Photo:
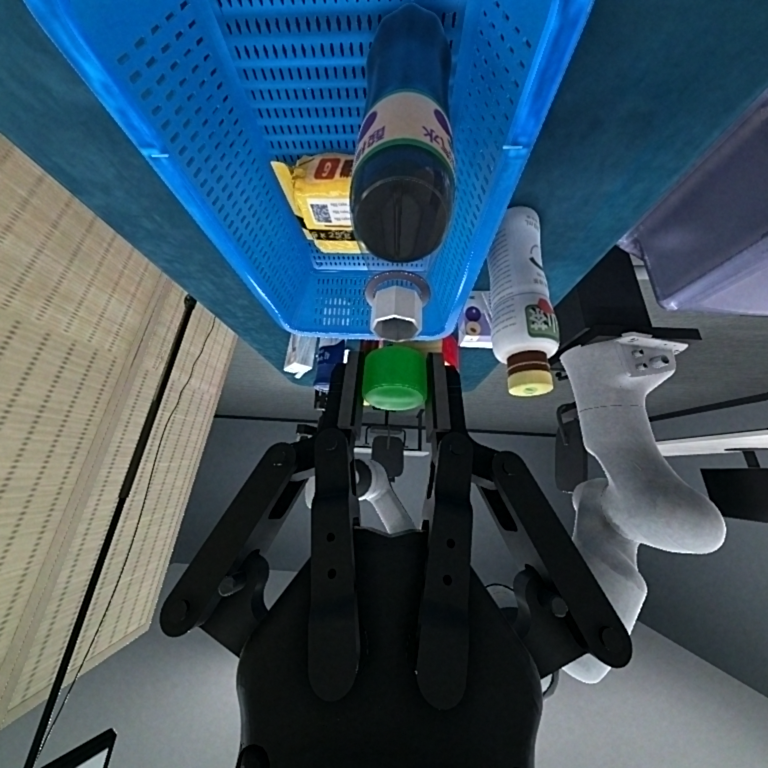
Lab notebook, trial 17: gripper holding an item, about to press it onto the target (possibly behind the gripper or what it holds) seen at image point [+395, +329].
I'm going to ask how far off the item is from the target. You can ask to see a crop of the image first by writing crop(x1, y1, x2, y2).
crop(330, 300, 470, 440)
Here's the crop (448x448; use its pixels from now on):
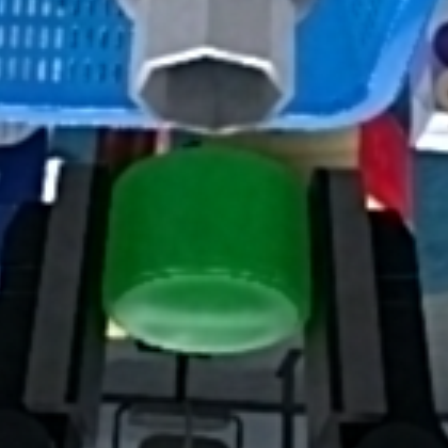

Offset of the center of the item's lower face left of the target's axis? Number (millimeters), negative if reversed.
-1

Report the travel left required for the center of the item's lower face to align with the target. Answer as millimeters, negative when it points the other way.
+1

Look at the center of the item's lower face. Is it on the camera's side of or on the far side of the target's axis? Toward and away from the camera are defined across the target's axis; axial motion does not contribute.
far side

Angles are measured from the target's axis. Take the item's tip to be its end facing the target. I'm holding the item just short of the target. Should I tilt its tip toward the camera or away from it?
Toward the camera.

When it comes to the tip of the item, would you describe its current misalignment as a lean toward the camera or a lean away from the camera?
Away

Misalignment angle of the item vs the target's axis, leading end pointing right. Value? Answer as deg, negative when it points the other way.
-1

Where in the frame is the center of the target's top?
[209, 95]

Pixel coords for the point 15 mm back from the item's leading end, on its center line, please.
[206, 291]

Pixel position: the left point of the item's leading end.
[111, 202]

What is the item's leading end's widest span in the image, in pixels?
197 px

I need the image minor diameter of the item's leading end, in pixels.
105 px

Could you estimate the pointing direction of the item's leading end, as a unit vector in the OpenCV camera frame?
[0.05, -0.88, 0.47]

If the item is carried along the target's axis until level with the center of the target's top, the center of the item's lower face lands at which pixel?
[213, 120]

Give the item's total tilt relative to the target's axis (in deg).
9°
